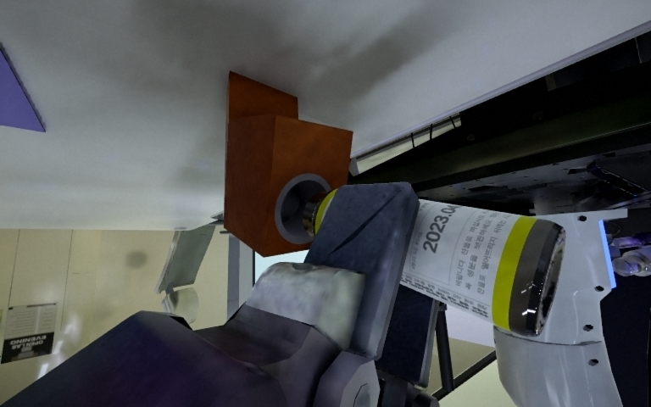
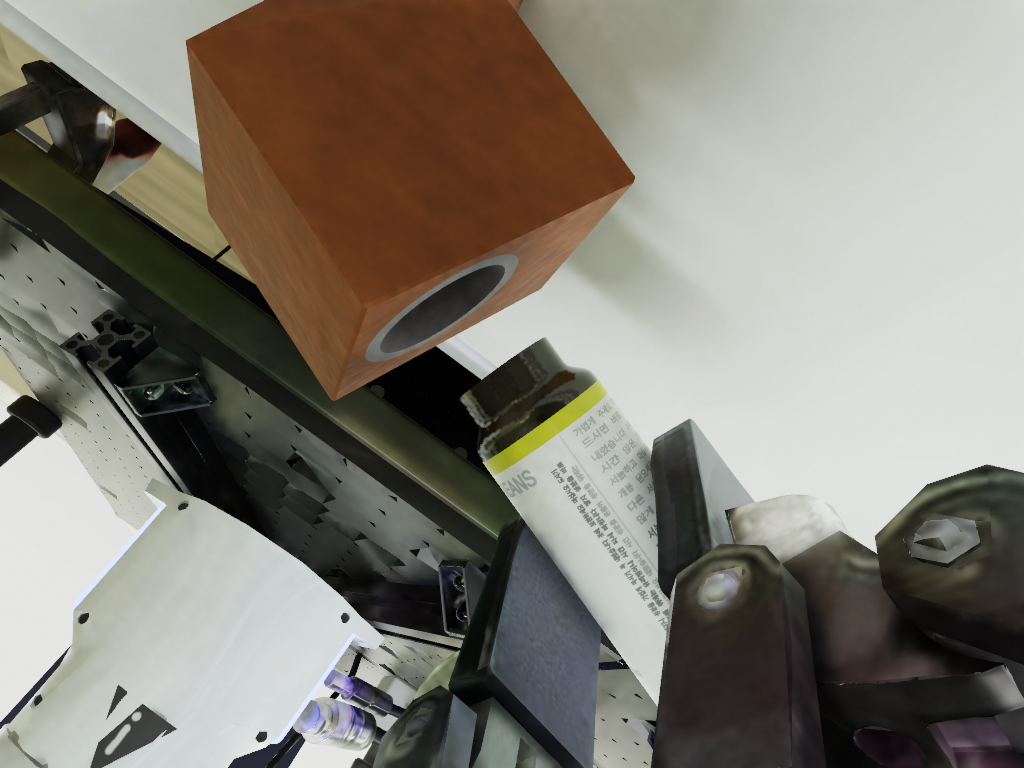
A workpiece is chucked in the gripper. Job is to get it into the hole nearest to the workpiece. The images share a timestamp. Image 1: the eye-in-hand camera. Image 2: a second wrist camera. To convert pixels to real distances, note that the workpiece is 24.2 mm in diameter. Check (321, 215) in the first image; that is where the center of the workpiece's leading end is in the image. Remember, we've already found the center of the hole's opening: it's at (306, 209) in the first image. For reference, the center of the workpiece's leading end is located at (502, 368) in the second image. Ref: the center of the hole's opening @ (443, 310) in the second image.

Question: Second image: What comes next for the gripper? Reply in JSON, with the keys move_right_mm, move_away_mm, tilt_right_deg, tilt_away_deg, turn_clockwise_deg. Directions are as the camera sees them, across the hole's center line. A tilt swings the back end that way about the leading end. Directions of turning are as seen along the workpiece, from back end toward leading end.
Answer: {"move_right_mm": -2.8, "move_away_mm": 2.8, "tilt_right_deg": -2, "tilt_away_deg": -2, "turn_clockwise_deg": 0}
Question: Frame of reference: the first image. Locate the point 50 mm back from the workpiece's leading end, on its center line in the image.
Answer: (450, 252)
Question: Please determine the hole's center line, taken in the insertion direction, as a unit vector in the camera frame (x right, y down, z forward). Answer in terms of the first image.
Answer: [-0.64, -0.20, 0.74]
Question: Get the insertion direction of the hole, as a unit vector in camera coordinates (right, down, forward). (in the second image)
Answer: [-0.56, -0.82, 0.07]
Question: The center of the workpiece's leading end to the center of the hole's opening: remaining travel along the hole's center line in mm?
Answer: 14.7 mm
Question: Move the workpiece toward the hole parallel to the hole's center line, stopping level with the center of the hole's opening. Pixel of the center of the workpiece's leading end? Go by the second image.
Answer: (455, 298)
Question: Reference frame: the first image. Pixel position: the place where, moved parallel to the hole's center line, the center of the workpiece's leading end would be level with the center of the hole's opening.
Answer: (299, 207)
